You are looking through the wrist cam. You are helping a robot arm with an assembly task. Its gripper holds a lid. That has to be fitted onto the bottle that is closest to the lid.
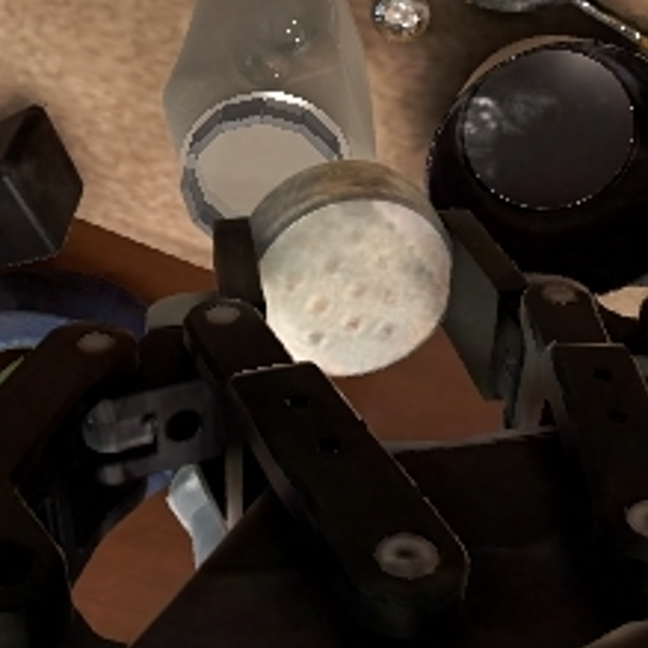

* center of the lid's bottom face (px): [339, 249]
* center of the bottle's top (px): [262, 190]
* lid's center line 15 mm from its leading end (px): [353, 290]
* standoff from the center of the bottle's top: 14.6 mm
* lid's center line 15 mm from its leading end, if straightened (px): [338, 295]
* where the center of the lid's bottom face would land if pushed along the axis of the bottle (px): [339, 211]
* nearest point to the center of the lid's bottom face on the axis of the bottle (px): [257, 227]
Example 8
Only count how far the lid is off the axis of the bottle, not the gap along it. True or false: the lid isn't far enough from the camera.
False
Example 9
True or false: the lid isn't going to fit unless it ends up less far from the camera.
True
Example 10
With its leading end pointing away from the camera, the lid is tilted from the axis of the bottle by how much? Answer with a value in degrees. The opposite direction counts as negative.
5
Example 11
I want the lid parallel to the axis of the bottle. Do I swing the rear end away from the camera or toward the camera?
away
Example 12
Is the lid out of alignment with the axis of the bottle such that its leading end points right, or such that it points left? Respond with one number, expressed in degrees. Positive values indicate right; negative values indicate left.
-10
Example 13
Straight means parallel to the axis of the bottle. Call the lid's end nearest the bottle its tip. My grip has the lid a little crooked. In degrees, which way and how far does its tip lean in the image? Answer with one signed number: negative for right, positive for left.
10°
